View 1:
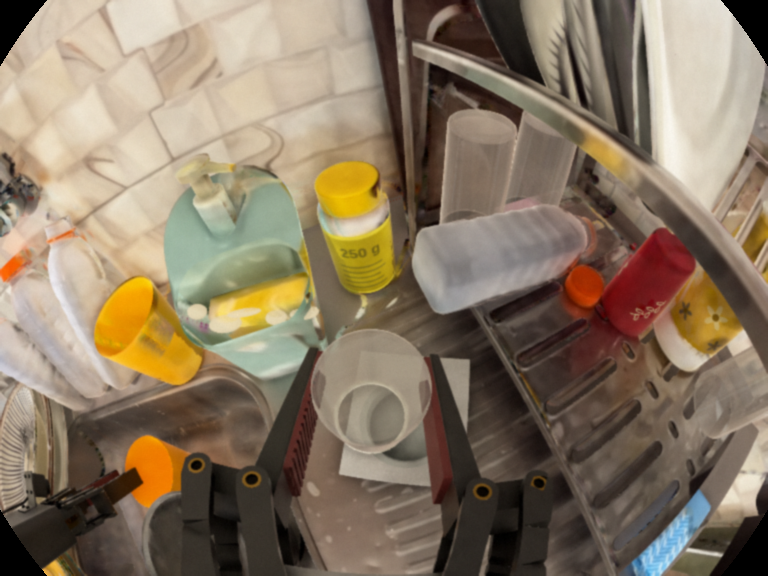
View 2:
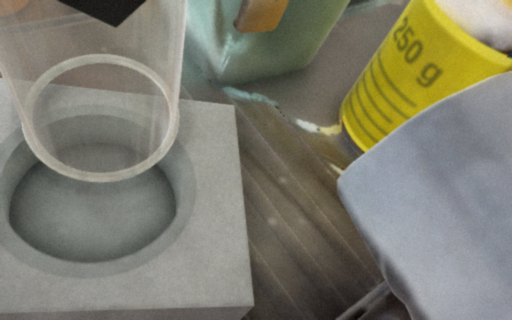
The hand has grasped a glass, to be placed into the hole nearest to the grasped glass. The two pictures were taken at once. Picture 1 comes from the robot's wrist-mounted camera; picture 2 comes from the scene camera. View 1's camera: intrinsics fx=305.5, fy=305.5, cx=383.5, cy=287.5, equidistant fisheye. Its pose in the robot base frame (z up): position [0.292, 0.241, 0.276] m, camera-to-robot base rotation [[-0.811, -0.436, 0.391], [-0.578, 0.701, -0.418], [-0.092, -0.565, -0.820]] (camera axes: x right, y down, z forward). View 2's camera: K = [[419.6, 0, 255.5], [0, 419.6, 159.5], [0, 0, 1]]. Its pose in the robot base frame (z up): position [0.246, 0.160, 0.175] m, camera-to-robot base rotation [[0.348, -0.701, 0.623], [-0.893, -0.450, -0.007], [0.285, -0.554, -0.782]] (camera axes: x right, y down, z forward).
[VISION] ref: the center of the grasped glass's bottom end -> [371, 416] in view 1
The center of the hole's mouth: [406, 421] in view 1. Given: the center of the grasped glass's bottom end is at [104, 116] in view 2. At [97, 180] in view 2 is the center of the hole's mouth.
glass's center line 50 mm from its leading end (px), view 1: [371, 408]
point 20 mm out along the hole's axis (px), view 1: [406, 417]
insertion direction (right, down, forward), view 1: [0.09, 0.56, 0.82]
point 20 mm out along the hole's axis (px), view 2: [96, 151]
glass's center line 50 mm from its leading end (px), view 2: [92, 31]
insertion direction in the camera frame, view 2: [-0.28, 0.55, 0.78]
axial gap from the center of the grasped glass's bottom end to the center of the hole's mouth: 4.5 mm
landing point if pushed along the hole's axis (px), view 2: [104, 123]
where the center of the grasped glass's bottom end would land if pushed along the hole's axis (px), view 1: [372, 417]
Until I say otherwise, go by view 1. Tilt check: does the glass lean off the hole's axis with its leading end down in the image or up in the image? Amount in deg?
up, 5°
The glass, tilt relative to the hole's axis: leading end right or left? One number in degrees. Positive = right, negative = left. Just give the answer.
-7
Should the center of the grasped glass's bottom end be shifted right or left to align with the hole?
right
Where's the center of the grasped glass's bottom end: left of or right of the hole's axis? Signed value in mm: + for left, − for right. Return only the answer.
28.1
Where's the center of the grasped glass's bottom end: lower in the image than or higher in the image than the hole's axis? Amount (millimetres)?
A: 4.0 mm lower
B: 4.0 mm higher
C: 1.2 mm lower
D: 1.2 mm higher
B
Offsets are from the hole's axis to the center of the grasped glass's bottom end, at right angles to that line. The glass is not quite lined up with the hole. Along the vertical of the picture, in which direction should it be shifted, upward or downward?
Downward
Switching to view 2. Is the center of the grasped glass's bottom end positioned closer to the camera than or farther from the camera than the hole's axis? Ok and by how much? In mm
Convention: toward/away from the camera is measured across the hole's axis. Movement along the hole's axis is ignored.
farther, 28.2 mm
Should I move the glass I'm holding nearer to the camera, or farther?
I should move it nearer.
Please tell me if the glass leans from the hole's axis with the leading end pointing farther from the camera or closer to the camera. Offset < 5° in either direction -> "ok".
farther
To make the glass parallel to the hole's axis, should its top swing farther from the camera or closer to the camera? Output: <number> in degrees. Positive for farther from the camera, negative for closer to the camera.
8
